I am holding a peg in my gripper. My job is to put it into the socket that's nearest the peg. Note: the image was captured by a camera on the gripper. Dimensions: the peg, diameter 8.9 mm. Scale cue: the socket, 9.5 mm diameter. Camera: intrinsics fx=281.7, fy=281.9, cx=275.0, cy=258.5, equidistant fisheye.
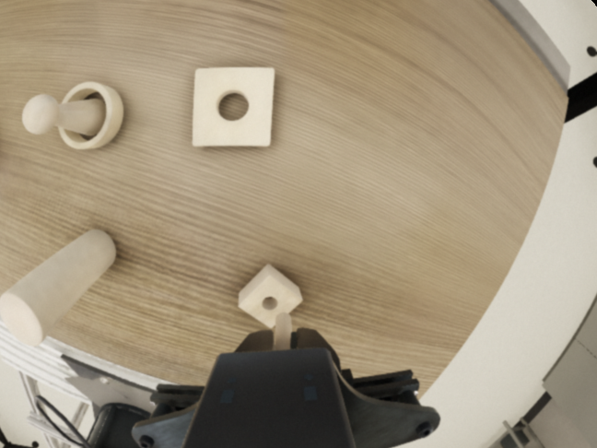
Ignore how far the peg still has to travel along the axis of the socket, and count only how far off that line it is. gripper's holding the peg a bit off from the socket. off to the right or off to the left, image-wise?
to the right
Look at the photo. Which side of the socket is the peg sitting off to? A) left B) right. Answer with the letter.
B
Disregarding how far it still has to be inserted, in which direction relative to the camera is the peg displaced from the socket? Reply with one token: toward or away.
toward
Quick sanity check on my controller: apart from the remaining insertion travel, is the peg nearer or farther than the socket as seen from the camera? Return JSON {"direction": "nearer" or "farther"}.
{"direction": "nearer"}
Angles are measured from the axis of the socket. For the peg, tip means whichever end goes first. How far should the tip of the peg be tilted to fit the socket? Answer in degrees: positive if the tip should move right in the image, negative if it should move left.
-5°
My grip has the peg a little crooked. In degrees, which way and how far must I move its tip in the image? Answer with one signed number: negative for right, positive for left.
5°
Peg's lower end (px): (283, 318)
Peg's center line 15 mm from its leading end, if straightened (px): (286, 334)
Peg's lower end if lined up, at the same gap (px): (271, 321)
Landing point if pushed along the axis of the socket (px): (280, 300)
